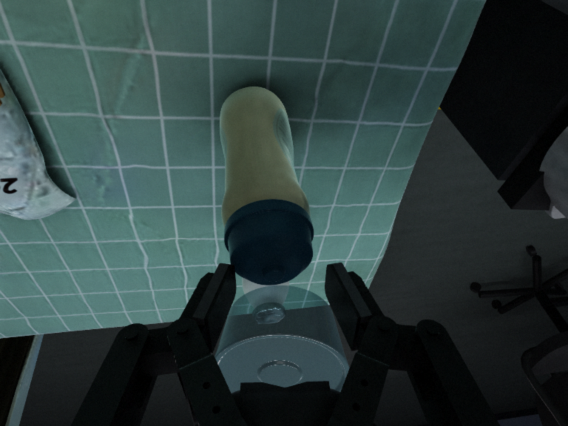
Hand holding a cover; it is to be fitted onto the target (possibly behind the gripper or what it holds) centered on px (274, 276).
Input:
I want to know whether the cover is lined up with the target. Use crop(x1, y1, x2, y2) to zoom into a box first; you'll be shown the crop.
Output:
crop(200, 250, 360, 410)
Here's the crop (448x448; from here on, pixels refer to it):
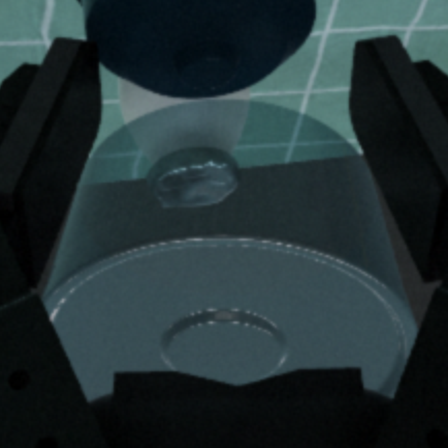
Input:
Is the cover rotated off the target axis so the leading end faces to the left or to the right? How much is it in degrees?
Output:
7° right
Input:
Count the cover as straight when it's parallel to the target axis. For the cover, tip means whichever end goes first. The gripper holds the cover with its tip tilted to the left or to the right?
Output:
The tip is tilted to the right.
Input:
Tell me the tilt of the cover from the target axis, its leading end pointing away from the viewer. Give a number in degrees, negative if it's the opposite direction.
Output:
14
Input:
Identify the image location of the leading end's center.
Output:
(226, 205)
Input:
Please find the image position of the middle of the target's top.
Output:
(209, 74)
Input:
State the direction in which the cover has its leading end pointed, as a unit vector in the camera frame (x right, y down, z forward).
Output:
[0.00, -0.56, 0.83]
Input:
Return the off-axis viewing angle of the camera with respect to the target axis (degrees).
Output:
57
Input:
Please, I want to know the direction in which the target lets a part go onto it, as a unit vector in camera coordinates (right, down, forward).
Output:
[-0.13, -0.73, 0.67]
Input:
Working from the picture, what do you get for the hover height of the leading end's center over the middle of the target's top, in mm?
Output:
25
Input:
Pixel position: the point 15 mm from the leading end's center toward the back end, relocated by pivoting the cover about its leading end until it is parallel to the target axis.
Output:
(239, 298)
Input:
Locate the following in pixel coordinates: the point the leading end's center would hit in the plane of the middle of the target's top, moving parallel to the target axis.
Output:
(209, 73)
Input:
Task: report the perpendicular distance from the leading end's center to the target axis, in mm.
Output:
0
